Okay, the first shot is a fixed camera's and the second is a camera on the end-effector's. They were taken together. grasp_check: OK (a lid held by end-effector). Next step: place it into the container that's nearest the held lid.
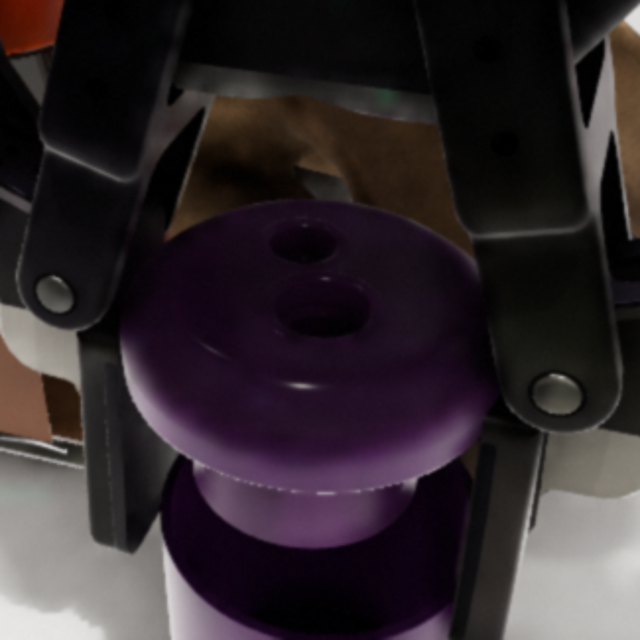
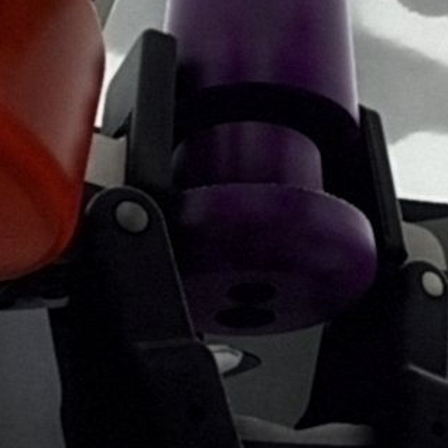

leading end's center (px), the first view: (303, 463)
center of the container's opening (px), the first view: (319, 506)
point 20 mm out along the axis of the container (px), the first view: (323, 400)
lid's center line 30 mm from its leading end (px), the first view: (313, 278)
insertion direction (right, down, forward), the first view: [0.09, 0.77, 0.64]
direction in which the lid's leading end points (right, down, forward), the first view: [0.05, 0.81, 0.59]
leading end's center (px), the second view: (246, 164)
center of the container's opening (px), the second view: (255, 142)
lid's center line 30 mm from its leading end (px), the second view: (247, 307)
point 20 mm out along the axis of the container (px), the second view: (253, 232)
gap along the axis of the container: 6.3 mm
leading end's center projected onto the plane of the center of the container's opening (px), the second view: (247, 136)
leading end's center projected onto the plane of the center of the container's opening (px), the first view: (302, 495)
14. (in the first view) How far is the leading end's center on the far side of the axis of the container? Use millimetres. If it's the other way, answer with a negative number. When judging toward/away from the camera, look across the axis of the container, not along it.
1.7
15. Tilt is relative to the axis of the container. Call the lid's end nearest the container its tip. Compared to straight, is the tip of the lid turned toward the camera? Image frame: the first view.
Yes
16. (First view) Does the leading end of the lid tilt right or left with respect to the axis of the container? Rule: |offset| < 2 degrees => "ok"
ok
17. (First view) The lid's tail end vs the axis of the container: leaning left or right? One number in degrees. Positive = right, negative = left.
1
